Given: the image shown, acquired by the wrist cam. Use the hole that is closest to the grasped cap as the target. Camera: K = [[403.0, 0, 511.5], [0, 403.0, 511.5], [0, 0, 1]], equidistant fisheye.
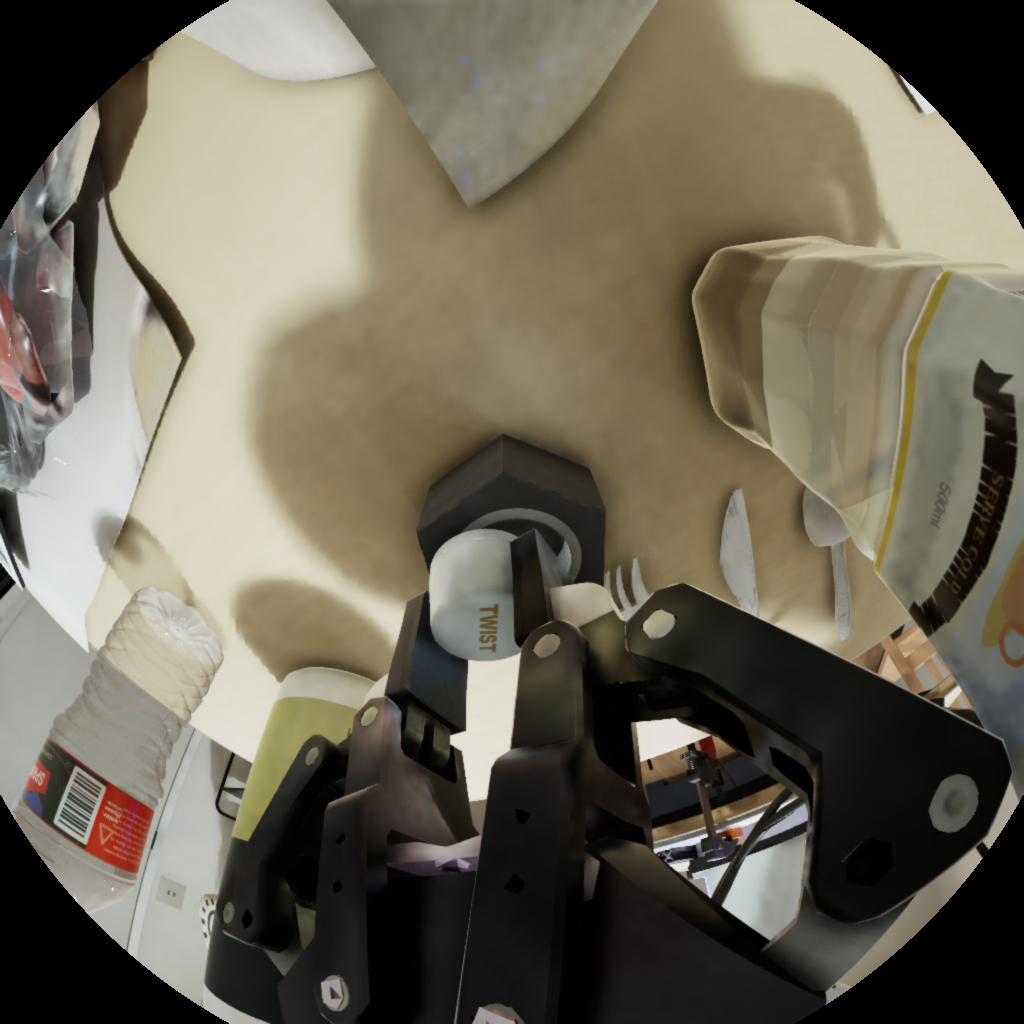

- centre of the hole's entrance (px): (515, 565)
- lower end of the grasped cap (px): (483, 573)
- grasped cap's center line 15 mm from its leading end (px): (486, 611)
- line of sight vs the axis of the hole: 41°
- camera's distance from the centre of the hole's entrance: 11.8 cm
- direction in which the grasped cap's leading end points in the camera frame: [-0.10, -0.56, 0.83]
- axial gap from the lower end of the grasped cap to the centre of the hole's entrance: 2.0 mm
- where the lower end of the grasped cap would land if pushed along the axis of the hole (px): (484, 568)
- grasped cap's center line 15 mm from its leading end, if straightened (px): (481, 610)
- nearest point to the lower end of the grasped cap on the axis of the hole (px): (516, 570)
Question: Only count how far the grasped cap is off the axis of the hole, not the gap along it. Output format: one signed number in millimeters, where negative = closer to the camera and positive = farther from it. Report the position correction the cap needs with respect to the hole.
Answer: -1.4
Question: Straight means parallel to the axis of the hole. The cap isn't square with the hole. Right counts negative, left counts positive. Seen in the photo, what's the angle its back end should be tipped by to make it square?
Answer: 5°
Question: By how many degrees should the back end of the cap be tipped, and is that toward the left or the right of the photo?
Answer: 5°, toward the left.
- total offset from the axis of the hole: 9.5 mm
